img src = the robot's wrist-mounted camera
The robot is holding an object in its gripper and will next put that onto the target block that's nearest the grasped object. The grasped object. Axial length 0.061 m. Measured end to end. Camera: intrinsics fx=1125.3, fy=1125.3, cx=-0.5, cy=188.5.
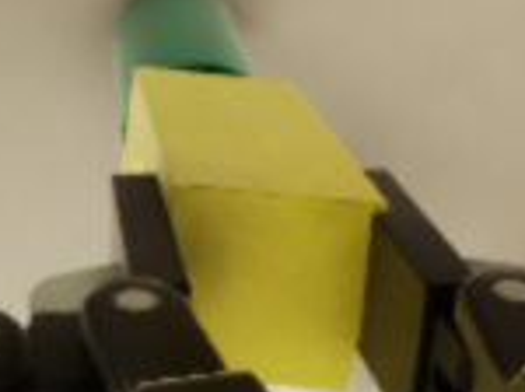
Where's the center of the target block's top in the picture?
(198, 135)

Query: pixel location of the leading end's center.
(201, 148)

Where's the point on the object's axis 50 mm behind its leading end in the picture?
(249, 260)

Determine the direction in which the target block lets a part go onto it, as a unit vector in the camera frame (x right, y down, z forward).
[0.05, -0.43, 0.90]

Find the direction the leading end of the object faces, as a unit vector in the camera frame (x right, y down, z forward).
[0.03, -0.36, 0.93]

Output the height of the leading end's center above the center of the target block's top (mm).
2.6 mm

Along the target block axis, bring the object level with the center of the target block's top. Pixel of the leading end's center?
(200, 143)

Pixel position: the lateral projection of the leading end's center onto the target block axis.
(199, 141)

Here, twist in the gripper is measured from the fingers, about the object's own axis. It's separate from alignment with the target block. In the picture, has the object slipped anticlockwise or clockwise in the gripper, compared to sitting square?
clockwise

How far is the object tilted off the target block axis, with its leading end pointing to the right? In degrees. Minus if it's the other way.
-2.6

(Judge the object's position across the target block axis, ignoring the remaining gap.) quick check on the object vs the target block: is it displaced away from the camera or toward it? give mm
away from the camera, 1.6 mm

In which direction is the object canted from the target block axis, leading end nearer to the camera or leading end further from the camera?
Further

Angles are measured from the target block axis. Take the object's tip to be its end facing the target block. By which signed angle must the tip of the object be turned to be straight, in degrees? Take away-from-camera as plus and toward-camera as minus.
-3.9°
